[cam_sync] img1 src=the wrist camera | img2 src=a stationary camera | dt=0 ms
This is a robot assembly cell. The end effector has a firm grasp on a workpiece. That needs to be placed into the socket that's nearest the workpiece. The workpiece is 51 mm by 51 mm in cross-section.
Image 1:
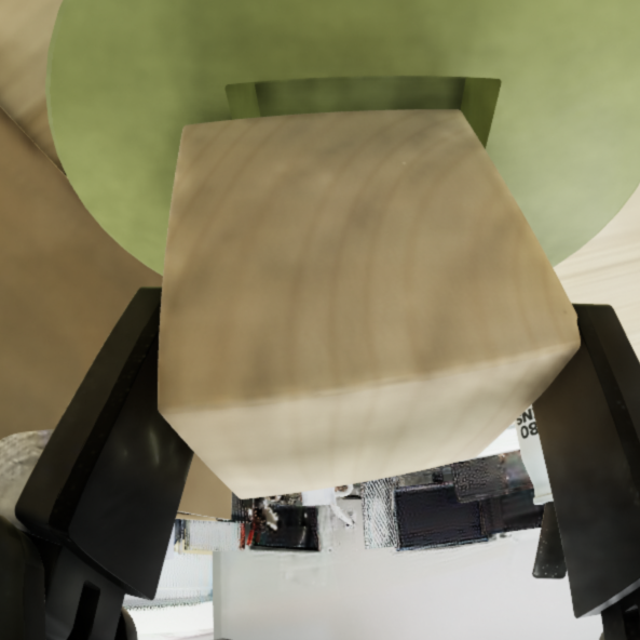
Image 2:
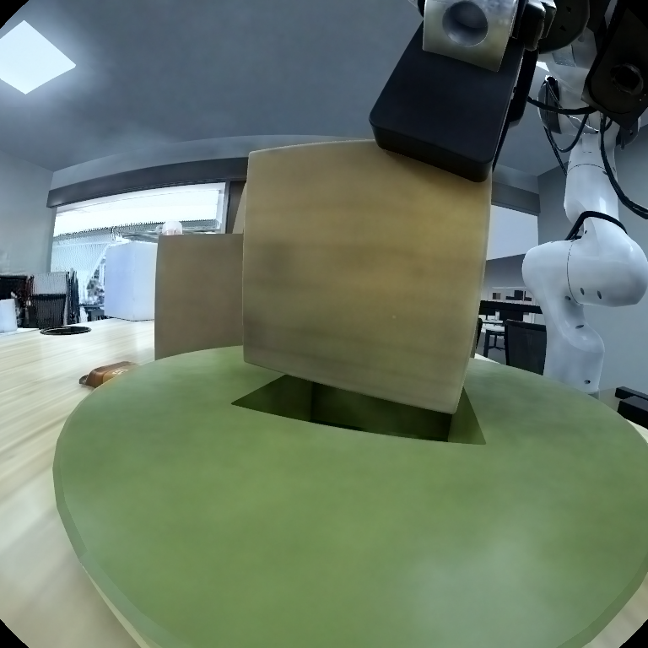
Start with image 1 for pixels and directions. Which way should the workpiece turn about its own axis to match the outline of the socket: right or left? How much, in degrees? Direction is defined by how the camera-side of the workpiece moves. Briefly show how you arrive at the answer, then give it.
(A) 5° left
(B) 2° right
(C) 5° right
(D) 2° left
Across its leading end, its midline runs from (204, 224) to (436, 203)
Matched to the socket, that would run from (207, 232) to (437, 196)
So it's rolled about 5° right
Final answer: A
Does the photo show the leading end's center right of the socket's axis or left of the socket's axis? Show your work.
Leading end at (323, 212), socket at (364, 176)
Gap along the axis ≈ 8.0 mm
Pushed straight in, it lands at (324, 185)
Its miss has a component of 40.2 px left
Scale that way ≈ 4.5 px/mm
Offset = 40.2 / 4.5 = 8.9 mm
Final answer: left
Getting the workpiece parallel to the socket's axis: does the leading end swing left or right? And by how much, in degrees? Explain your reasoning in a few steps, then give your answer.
Leading end at (323, 212)
50 mm back along its center line: (373, 443)
If it were straight, that would be at (323, 454)
The difference has a component of 49.9 px right
At about 6.36 px/mm, that's 49.9 / 6.36 = 7.8 mm
Its rear end leans asin(7.8 / 50) = 9° that way, so its leading end points left
Final answer: 9° right
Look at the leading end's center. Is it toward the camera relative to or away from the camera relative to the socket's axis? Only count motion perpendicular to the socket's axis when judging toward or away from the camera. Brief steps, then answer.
Image 1: leading end at (323, 212), socket at (364, 176)
Image 2: leading end at (369, 352), socket at (371, 389)
Let g be the gap along the axis, d the offset away from image 1's camera, and s the offset to the right in image 1
s ≈ -8.9 mm
In image 1 it looks 7.3 mm out along the axis: 0.71 g + 0.71 d + 0.04 s = 7.3
In image 2 it looks -1.3 mm across the axis (right is positive): -0.99 d - 0.17 s = -1.3
Solving: g = 7.9 mm, d = 2.8 mm
Final answer: away
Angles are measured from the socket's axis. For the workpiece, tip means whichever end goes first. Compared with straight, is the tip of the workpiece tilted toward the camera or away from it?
The tip is tilted 4° away from the camera.
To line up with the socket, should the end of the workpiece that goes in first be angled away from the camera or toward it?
toward
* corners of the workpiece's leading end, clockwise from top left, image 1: (182, 123), (461, 107), (417, 273), (223, 295)
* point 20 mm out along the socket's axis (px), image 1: (368, 249)
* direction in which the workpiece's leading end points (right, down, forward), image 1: [-0.22, -0.77, 0.59]
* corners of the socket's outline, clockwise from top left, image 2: (229, 403), (313, 359), (458, 374), (486, 445)
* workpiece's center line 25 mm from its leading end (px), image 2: (378, 265)
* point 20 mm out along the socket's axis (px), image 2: (377, 313)
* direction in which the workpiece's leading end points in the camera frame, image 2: [-0.06, 0.96, 0.27]
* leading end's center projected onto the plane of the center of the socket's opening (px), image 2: (367, 379)
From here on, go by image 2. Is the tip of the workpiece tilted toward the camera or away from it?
away
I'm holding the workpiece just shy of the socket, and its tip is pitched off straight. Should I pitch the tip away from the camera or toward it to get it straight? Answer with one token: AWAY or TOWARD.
TOWARD
